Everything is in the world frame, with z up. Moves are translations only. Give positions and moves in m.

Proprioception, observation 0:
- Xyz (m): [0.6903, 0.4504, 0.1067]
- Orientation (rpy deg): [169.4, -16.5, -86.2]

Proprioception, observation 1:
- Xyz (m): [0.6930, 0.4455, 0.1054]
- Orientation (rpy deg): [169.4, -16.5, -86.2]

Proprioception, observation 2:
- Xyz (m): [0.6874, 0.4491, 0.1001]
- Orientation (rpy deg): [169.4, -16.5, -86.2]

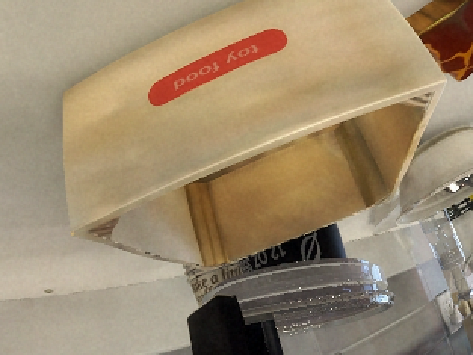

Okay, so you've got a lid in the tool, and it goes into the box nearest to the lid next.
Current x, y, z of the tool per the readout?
[0.6874, 0.4491, 0.1001]
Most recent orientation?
[169.4, -16.5, -86.2]
